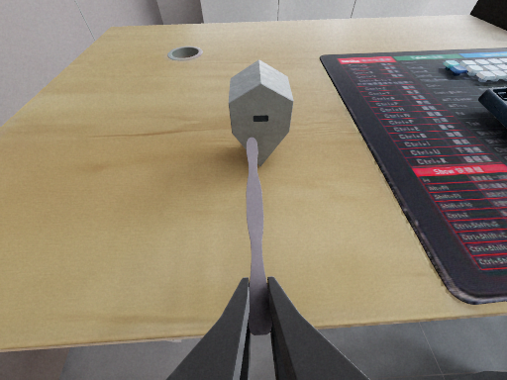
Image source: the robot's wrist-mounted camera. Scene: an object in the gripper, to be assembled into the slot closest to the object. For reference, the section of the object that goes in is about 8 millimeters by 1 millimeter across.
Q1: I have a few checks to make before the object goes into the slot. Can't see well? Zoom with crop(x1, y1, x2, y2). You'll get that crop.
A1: crop(190, 80, 290, 180)
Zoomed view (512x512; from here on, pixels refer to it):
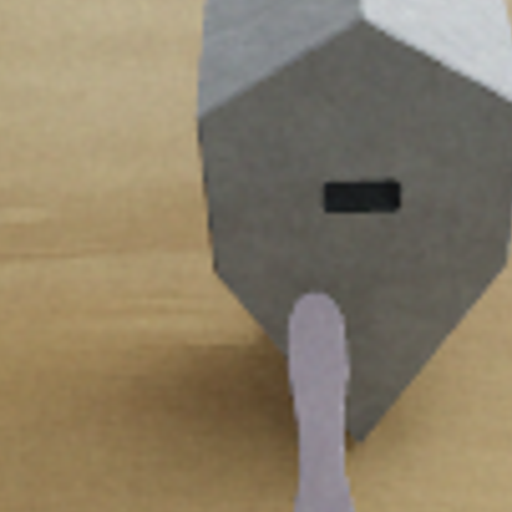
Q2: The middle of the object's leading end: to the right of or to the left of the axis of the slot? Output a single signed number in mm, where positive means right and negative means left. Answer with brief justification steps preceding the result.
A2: Leading end at (314, 293), slot at (362, 196)
Gap along the axis ≈ 28.8 mm
Pushed straight in, it lands at (310, 175)
Its miss has a component of 50.2 px left
Scale that way ≈ 6.3 px/mm
Offset = 50.2 / 6.3 = 8.0 mm
Answer: -8.0
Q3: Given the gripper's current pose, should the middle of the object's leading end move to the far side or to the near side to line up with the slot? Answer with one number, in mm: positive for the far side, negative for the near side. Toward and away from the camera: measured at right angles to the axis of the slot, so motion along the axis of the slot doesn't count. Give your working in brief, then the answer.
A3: Leading end at (314, 293), slot at (362, 196)
Gap along the axis ≈ 28.8 mm
Pushed straight in, it lands at (310, 175)
Its miss has a component of 24.1 px to the near side
Scale that way ≈ 5.52 px/mm
Offset = 24.1 / 5.52 = 4.4 mm
Answer: 4.4
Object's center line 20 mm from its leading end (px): (318, 393)
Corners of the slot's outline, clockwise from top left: (321, 181), (403, 179), (401, 211), (322, 213)
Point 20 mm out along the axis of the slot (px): (368, 276)
